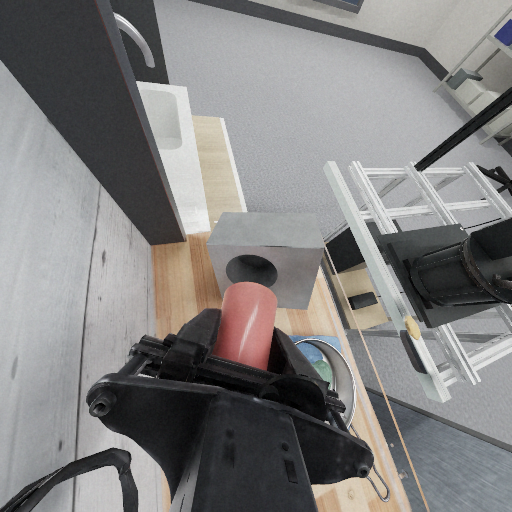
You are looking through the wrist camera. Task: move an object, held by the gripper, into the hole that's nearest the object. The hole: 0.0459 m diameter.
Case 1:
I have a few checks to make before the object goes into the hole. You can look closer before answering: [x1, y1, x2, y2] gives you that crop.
[170, 200, 330, 360]
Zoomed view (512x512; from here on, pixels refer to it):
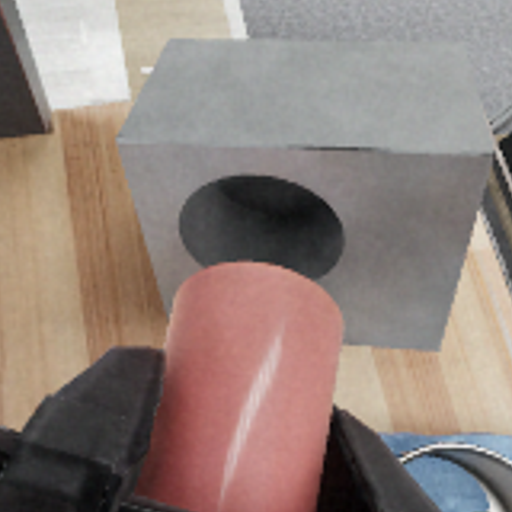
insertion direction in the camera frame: [0.11, -0.66, 0.74]
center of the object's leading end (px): (257, 321)
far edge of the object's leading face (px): (248, 369)
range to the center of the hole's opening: 15.4 cm
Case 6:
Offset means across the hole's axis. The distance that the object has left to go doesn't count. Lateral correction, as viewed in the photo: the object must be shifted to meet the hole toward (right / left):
Left
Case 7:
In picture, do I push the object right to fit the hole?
No
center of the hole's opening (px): (260, 237)
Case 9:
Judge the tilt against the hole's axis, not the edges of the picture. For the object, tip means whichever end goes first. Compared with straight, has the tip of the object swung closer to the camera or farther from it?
farther
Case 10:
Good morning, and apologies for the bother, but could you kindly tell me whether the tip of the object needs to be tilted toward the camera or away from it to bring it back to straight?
Toward
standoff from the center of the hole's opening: 23 mm
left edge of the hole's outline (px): (178, 223)
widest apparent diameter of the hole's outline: 168 px
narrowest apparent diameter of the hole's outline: 112 px
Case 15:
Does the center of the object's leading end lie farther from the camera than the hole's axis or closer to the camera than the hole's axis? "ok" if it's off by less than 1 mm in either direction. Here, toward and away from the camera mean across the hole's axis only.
farther
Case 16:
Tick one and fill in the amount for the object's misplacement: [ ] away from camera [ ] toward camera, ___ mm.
Away from camera, 5 mm
